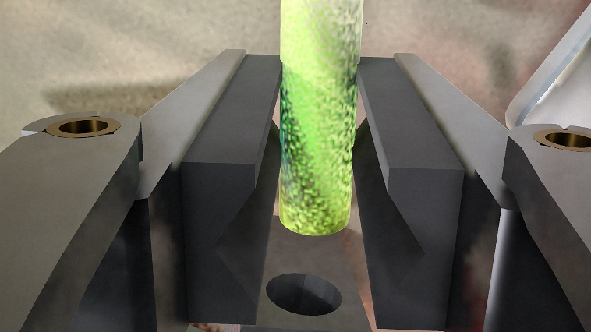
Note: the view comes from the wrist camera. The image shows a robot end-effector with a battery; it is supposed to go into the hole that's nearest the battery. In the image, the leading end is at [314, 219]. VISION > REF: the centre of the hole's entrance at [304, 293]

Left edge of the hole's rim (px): [265, 286]
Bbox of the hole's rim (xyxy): [265, 273, 342, 315]
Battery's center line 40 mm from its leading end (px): [321, 27]
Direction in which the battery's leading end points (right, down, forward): [-0.02, 0.91, 0.42]
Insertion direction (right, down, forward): [-0.14, 0.93, 0.35]
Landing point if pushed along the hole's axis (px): [301, 294]
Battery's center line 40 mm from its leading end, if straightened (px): [346, 26]

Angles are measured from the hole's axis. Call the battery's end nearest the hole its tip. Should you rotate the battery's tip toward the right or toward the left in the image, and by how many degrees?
Toward the left, 6.6°

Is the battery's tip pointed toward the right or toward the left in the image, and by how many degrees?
Toward the right, 6.6°

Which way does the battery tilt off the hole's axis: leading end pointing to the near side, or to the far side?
Far side

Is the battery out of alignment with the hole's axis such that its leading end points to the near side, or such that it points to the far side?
Far side
